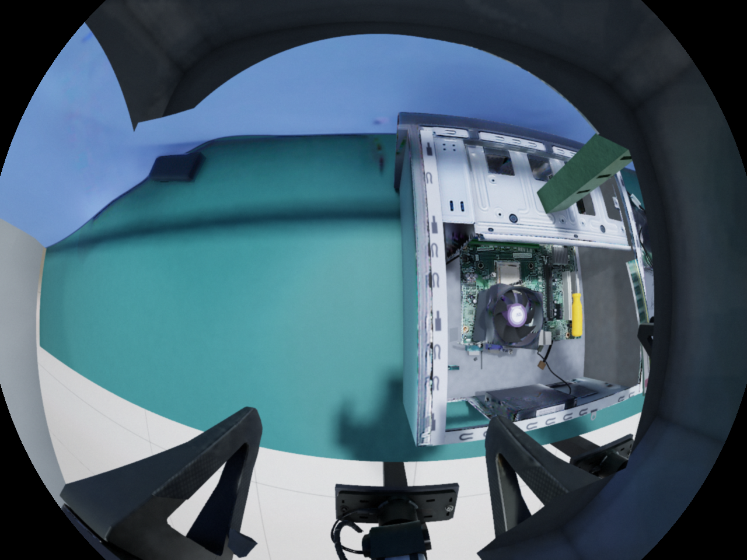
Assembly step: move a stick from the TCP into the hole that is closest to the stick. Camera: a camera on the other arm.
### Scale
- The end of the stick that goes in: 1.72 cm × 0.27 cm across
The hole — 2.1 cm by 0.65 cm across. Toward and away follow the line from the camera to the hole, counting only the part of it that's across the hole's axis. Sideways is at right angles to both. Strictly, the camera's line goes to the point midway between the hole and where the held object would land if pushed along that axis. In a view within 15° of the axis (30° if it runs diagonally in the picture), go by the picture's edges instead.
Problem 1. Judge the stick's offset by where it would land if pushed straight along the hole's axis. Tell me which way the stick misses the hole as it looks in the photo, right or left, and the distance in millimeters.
Left, 4.3 millimeters
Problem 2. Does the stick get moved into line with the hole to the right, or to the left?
right
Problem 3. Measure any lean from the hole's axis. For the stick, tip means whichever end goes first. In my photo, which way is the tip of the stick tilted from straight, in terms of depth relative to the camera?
Away from the camera
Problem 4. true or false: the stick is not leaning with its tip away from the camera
false
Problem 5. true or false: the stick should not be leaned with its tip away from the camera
true
